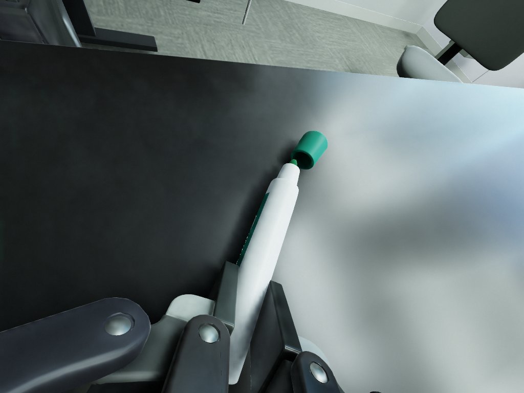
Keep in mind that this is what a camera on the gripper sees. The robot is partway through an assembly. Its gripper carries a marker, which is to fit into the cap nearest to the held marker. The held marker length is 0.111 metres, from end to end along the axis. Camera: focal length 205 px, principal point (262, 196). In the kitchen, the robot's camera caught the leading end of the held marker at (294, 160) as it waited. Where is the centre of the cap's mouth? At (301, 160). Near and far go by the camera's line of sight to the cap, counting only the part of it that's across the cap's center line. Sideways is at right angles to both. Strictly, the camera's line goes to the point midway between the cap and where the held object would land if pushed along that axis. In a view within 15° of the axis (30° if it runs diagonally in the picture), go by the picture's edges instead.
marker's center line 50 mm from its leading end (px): (268, 230)
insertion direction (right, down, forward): [0.55, -0.67, 0.51]
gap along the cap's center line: 6.3 mm
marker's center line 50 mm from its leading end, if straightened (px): (248, 216)
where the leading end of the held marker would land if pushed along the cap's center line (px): (298, 155)

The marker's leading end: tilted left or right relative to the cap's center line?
left

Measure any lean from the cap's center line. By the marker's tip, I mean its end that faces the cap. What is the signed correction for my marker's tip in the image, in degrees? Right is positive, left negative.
14.5°

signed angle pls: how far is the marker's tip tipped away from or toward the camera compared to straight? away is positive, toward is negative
-2.5°

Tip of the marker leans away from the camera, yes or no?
No
